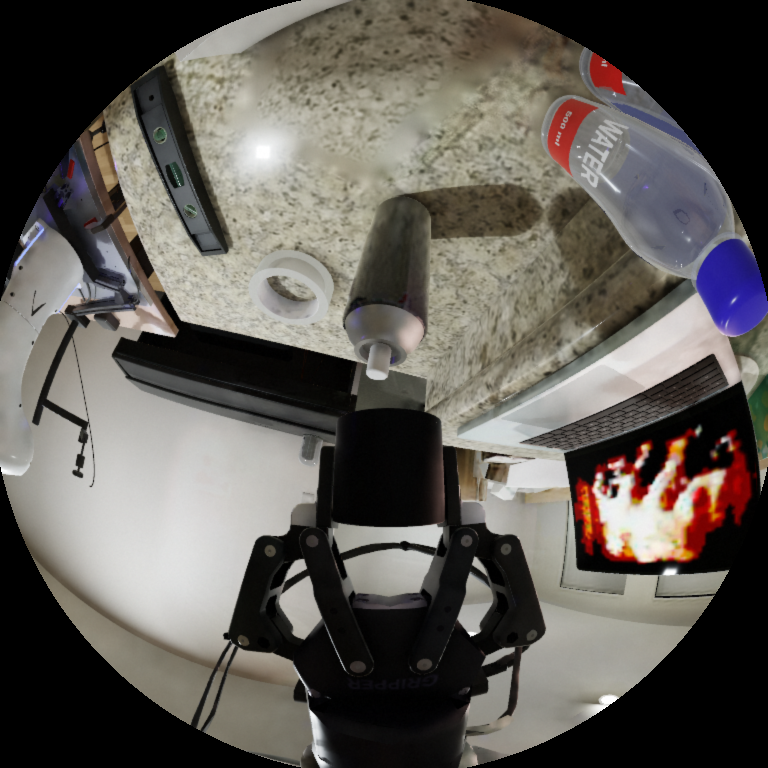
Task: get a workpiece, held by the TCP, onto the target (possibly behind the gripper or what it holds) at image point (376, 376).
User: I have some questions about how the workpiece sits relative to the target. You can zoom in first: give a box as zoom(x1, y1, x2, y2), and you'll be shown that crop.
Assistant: zoom(300, 350, 480, 530)
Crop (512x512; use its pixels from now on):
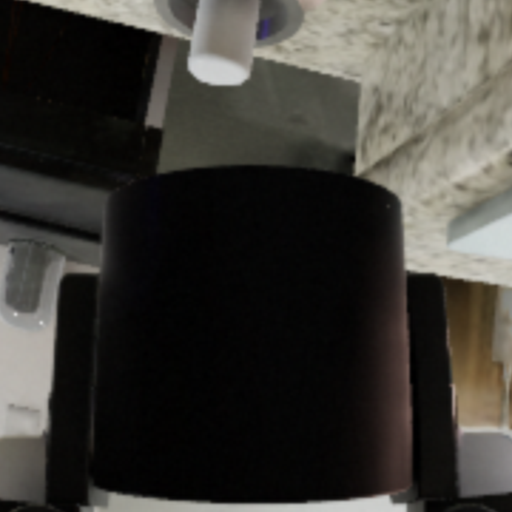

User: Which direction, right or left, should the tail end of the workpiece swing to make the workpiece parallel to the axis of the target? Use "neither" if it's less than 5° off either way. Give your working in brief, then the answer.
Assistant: Leading end at [253, 214]
30 mm back along its center line: [251, 388]
If it were straight, that would be at [230, 386]
The difference has a component of 20.8 px right
At about 6.13 px/mm, that's 20.8 / 6.13 = 3.4 mm
Its tail end leans asin(3.4 / 30) = 7° that way, so its leading end points left
So: Left

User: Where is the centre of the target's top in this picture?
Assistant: [218, 74]

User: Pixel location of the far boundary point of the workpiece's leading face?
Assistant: [243, 248]

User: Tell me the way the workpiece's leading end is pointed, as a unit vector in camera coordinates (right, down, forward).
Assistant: [0.02, -0.91, 0.42]

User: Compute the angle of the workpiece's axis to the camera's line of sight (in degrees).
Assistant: 74°

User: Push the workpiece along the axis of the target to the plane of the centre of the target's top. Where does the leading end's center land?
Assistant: [270, 75]

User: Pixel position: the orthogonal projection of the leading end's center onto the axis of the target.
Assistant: [197, 209]
